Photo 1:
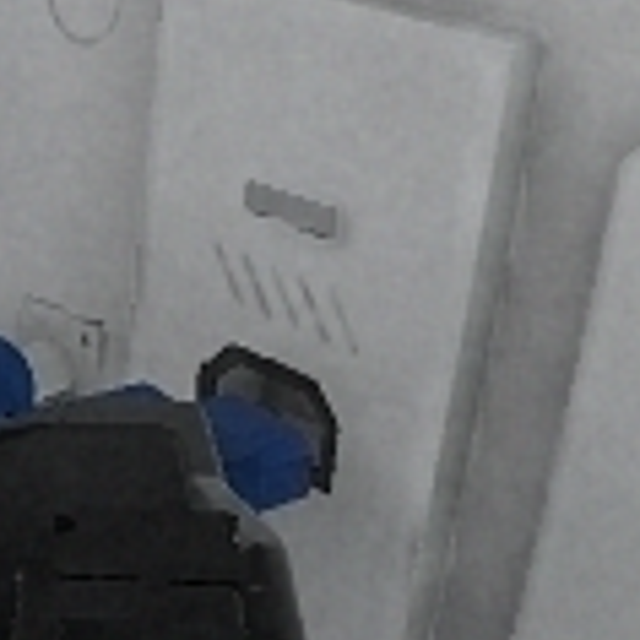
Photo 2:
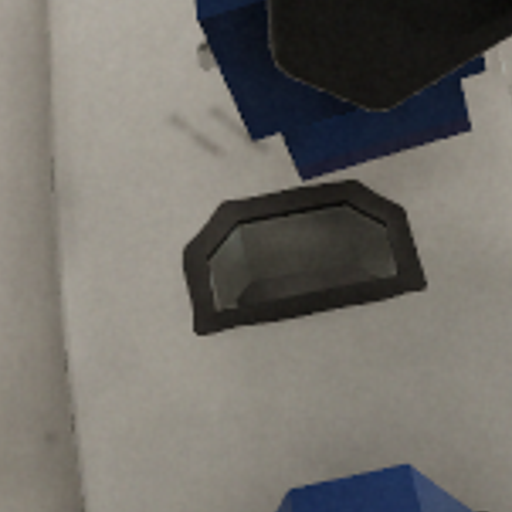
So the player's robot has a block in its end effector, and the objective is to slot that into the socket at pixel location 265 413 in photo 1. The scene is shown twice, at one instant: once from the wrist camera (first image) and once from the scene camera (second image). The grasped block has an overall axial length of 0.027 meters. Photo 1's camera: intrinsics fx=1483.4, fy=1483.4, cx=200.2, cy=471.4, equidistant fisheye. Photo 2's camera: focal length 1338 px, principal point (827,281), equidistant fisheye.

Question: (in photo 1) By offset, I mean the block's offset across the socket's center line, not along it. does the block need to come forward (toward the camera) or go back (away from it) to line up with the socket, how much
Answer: back, 9.6 mm

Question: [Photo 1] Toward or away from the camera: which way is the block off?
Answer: Toward the camera

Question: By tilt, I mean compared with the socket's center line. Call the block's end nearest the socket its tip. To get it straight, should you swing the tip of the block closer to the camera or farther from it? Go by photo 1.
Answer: farther

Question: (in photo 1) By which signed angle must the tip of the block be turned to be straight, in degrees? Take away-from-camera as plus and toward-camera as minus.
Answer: +8°

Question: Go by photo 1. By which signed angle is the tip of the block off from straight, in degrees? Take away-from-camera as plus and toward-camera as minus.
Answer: -8°

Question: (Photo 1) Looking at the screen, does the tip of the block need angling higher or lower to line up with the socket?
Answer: Higher

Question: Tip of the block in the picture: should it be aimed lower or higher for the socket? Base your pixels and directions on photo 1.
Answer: higher
